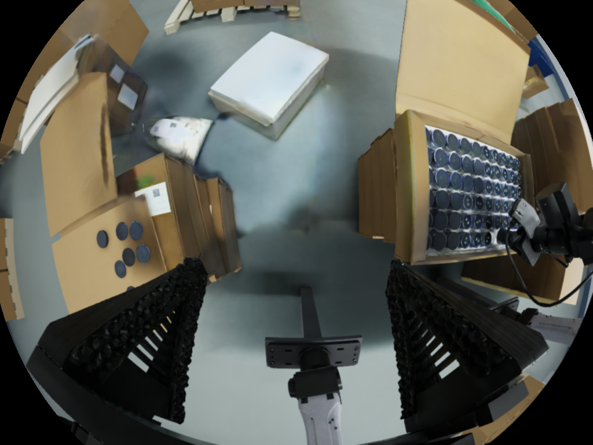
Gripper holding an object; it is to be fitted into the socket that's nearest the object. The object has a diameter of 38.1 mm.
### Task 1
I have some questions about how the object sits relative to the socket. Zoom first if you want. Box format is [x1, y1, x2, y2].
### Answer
[440, 190, 540, 290]
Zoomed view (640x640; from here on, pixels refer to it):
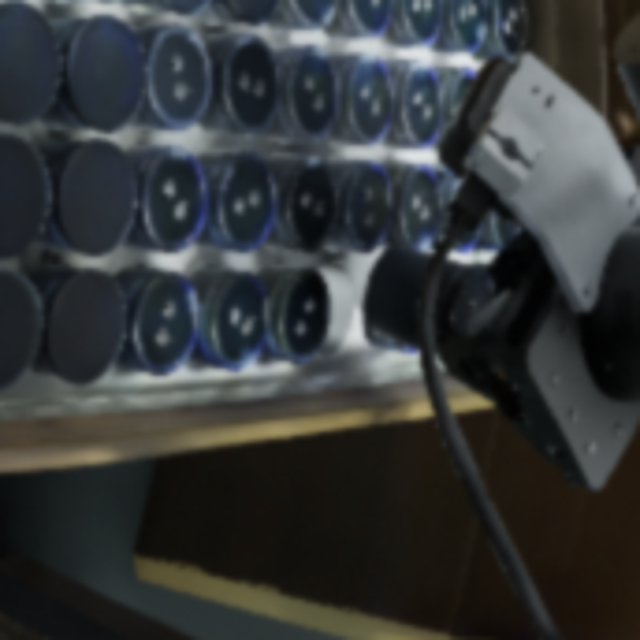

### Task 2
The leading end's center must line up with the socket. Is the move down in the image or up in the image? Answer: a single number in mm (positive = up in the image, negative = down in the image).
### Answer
-11.5

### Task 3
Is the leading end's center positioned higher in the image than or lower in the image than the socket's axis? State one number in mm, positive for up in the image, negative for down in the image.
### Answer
11.5

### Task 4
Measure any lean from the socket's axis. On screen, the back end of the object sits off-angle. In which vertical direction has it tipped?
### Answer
Down

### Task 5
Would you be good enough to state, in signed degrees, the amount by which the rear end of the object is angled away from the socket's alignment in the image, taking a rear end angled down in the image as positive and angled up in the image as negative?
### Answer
+6°

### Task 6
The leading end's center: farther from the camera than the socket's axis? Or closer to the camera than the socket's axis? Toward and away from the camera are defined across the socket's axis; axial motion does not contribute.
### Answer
farther

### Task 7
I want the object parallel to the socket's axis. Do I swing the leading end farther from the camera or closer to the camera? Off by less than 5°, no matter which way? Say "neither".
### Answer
neither

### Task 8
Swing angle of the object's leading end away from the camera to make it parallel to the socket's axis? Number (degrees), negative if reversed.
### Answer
-1

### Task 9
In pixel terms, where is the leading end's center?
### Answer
(387, 289)

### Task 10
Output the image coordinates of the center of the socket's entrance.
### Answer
(331, 308)

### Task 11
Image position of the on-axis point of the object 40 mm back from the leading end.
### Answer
(456, 311)

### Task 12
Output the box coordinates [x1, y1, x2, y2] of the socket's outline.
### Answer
[305, 261, 355, 353]

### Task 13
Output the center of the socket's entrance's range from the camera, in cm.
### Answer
65.7 cm

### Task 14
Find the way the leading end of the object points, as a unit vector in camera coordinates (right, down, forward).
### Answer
[0.02, -0.17, 0.99]

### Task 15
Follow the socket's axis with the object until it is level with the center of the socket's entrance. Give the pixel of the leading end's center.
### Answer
(346, 283)

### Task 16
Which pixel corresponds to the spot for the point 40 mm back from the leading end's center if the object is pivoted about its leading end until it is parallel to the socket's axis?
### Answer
(458, 300)

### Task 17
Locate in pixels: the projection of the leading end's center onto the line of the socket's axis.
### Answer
(372, 315)
